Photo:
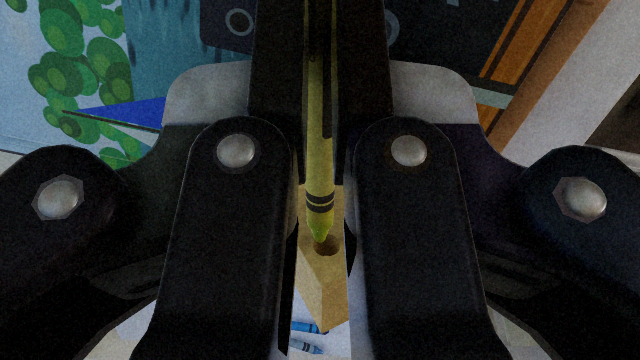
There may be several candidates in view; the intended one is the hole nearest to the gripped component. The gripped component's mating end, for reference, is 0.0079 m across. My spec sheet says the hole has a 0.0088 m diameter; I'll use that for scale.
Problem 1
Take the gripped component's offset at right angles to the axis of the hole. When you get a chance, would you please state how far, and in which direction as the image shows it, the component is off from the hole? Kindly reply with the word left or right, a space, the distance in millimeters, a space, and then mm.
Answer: left 2.1 mm
